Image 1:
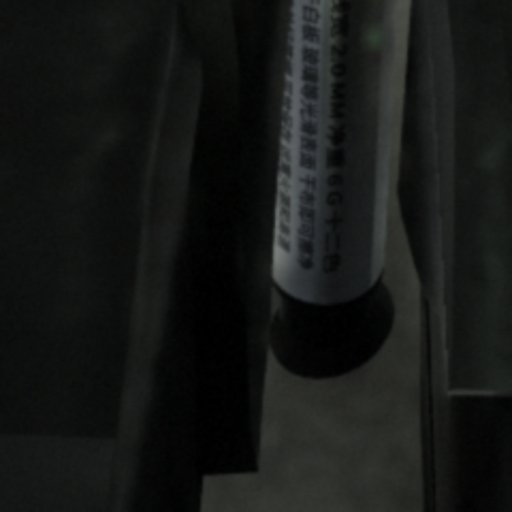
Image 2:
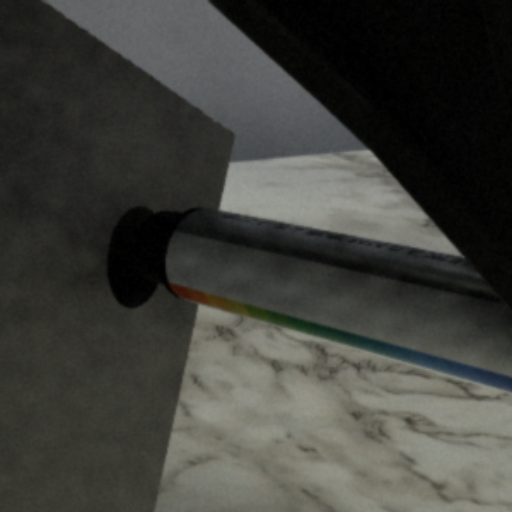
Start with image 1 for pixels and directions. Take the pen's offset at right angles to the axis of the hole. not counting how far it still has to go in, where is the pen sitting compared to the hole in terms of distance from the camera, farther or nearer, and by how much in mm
nearer, 1.9 mm

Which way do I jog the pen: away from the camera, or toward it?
away

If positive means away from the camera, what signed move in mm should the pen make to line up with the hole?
+1.9 mm

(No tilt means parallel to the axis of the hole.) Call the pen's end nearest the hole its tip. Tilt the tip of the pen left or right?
Right

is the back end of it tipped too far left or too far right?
right

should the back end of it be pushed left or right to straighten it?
left
